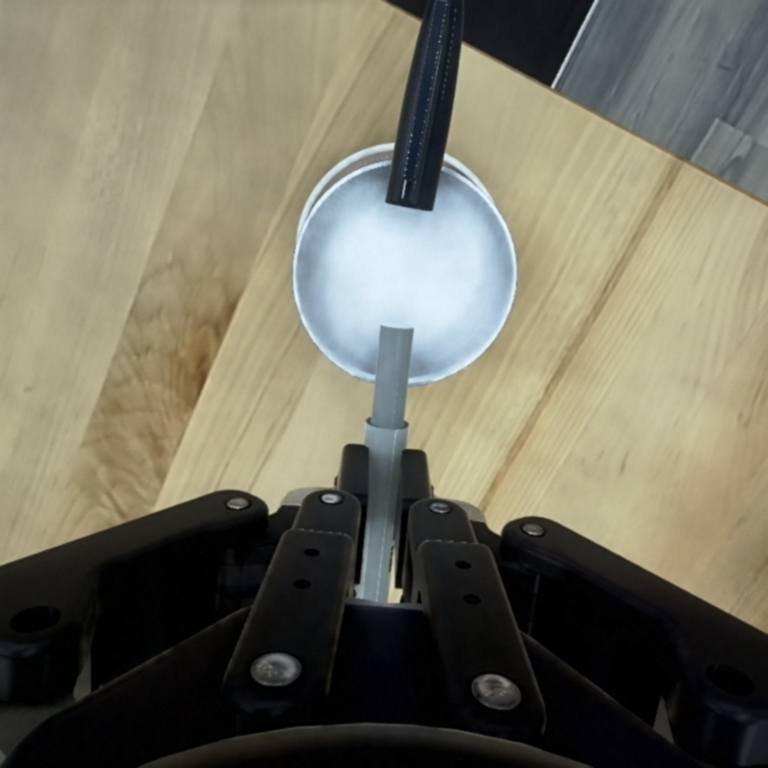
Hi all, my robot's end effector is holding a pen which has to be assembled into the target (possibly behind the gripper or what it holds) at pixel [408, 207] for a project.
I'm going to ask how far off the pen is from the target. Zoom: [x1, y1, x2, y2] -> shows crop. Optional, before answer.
[280, 150, 600, 470]
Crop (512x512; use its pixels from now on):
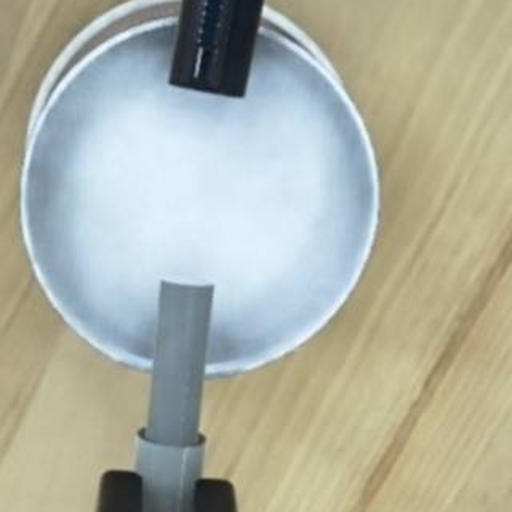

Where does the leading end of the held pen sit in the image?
[187, 280]

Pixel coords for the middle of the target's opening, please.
[205, 92]

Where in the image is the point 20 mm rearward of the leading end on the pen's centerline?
[175, 398]

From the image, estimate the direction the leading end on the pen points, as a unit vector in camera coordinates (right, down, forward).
[0.10, -0.97, -0.24]

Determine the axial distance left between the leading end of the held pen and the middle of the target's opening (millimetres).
29.7 mm

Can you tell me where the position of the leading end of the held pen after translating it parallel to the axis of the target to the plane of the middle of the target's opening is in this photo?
[222, 95]

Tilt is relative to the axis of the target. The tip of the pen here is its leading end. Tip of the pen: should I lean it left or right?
Right.

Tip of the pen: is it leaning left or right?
Left.

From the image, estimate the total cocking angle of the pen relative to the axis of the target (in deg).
5 deg
